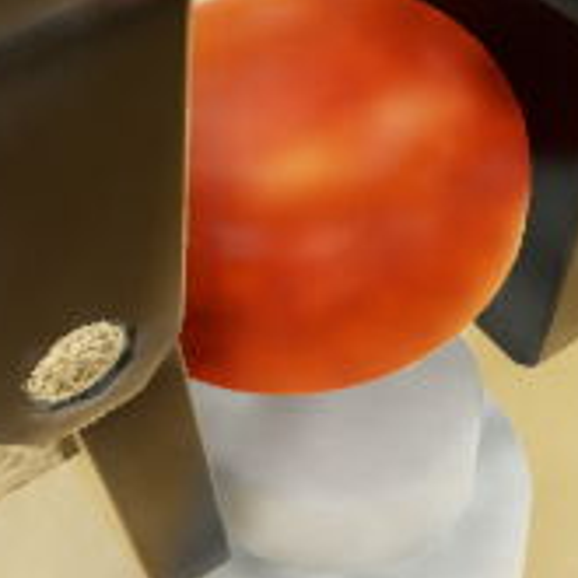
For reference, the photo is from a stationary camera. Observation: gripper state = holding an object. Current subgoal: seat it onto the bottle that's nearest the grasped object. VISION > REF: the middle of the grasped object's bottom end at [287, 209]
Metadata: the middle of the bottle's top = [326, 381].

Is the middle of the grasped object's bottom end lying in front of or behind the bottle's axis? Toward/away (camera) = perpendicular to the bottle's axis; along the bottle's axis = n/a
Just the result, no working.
Behind
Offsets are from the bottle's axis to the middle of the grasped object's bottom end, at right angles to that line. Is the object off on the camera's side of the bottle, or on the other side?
the other side
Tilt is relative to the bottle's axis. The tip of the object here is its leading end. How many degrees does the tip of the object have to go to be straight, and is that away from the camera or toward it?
10°, toward the camera
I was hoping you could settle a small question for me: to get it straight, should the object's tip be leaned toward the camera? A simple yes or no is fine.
Yes
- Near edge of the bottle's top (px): [333, 508]
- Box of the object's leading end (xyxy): [77, 49, 523, 400]
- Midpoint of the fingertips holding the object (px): [309, 379]
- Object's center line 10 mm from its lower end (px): [281, 111]
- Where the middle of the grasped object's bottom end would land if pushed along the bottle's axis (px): [295, 335]
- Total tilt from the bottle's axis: 10 degrees
